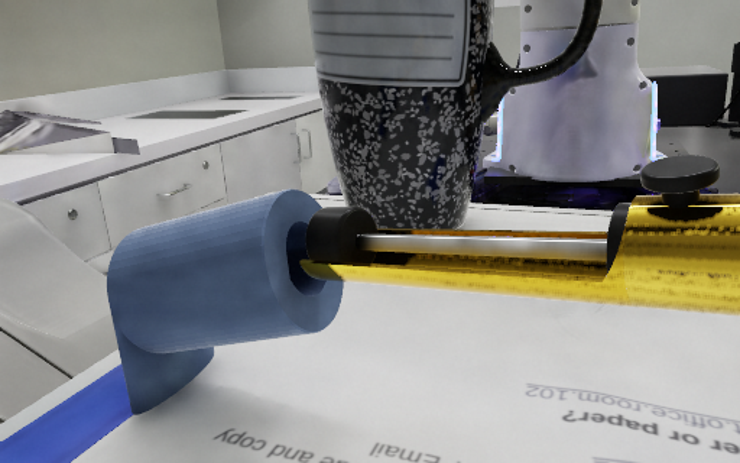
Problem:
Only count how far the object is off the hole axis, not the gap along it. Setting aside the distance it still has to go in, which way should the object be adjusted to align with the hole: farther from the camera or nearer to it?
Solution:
Farther

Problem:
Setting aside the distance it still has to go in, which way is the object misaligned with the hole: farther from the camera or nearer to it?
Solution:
Nearer

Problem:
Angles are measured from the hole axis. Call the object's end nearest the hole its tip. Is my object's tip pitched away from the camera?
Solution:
Yes.

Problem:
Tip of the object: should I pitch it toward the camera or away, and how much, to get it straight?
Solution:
Toward, 13°

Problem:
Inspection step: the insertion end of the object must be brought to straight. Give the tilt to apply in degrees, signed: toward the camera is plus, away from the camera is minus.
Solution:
13°

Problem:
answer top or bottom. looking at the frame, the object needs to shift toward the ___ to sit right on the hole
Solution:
bottom

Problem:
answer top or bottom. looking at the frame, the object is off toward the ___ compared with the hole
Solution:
top

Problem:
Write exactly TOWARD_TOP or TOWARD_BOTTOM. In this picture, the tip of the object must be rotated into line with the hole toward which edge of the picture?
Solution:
TOWARD_BOTTOM
